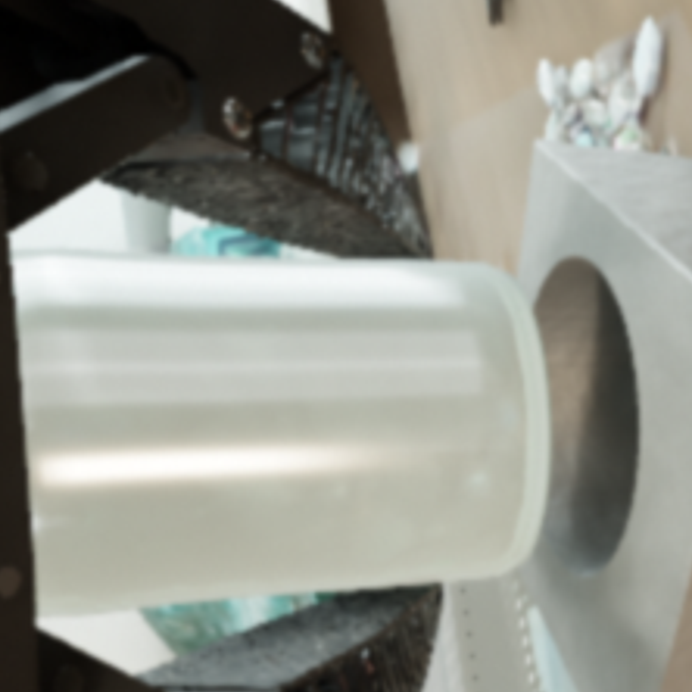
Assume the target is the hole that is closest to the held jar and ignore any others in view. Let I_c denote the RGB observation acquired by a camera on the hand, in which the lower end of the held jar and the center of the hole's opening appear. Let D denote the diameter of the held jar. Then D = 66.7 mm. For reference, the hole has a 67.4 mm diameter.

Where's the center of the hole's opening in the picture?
(571, 417)
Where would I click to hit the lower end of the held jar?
(516, 420)
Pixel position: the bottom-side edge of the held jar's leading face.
(522, 558)
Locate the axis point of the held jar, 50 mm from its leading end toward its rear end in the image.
(261, 428)
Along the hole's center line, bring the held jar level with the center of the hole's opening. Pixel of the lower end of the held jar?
(554, 419)
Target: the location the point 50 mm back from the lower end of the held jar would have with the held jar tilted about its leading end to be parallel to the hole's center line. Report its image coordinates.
(262, 428)
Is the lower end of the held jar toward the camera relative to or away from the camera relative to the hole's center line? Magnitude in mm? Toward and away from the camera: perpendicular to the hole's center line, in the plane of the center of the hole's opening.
Away, 10 mm
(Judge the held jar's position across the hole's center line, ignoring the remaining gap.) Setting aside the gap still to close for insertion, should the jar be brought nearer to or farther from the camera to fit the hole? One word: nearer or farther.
nearer
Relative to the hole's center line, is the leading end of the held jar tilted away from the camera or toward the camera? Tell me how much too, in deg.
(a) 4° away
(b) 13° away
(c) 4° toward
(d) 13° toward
c
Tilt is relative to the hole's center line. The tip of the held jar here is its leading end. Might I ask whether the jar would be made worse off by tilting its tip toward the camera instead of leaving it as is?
Yes
